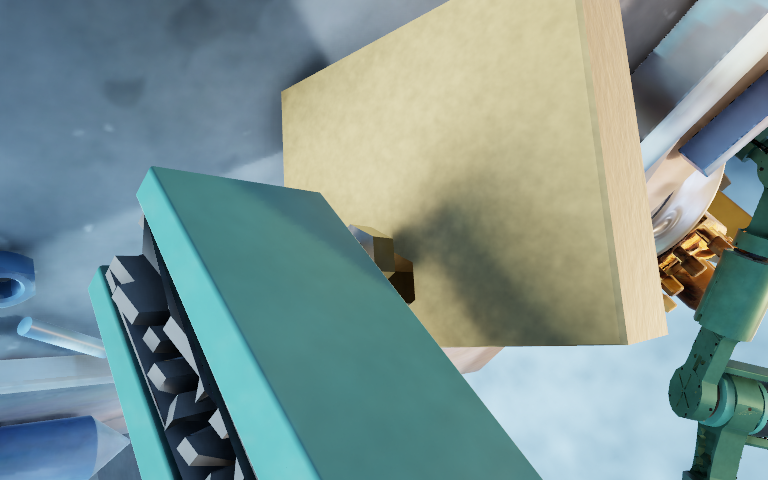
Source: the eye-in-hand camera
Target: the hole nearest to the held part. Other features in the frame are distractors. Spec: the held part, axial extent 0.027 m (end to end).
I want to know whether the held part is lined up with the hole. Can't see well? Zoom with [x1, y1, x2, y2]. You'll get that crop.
[310, 140, 500, 330]
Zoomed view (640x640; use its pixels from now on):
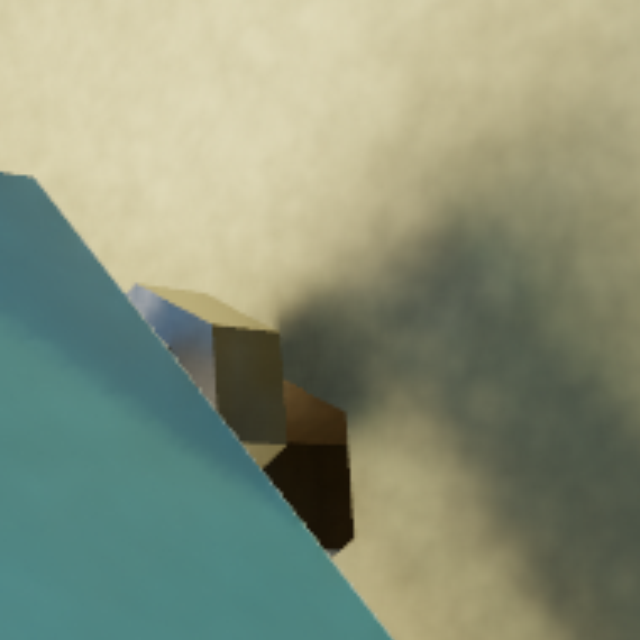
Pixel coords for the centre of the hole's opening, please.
(265, 485)
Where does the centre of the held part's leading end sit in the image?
(210, 400)
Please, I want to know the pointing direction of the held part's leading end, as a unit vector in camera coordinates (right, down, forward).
[0.66, 0.07, 0.75]
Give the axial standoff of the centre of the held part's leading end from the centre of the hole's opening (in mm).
7.1
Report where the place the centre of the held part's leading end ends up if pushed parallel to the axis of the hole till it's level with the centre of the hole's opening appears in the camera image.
(298, 407)
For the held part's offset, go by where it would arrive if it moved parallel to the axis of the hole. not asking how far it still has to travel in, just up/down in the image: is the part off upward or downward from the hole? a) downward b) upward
b
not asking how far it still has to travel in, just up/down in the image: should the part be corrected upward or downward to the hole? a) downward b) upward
a
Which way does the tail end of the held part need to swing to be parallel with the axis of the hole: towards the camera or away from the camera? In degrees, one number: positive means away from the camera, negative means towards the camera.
0
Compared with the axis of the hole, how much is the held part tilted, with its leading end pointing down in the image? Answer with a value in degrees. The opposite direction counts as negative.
0
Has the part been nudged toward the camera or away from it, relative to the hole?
Toward it
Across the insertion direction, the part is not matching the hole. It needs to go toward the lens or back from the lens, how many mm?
Back from the lens, 2.1 mm.
